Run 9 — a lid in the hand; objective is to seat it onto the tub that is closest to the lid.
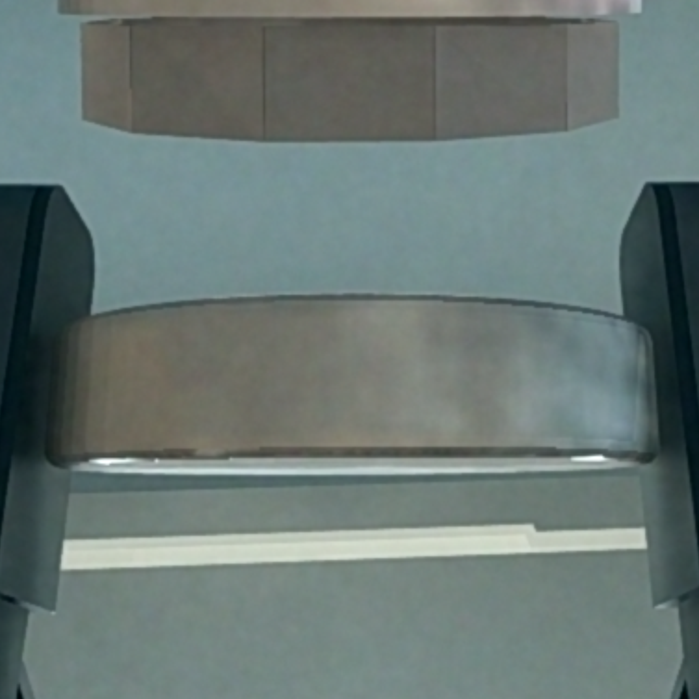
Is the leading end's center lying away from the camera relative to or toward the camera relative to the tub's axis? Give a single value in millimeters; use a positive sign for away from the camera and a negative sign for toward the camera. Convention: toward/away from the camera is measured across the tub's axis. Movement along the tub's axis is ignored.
-0.8
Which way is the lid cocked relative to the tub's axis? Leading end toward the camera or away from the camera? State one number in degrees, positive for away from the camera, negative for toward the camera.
22
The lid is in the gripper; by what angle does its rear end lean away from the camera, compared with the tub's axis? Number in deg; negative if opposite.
-22
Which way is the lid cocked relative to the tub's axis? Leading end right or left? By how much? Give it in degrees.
0 deg
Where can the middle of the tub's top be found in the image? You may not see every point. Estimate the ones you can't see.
(352, 112)
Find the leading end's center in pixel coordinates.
(354, 336)
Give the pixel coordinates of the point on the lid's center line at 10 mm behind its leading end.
(354, 440)
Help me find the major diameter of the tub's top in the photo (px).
532
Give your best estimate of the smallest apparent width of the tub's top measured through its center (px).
52
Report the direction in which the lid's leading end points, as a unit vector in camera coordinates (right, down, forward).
[-0.01, -0.95, 0.32]
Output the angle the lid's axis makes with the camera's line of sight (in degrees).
83
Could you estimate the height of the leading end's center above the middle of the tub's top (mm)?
22.5
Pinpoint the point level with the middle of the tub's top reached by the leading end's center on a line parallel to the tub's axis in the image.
(353, 112)
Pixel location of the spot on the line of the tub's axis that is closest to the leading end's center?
(352, 334)
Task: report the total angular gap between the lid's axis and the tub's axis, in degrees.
22
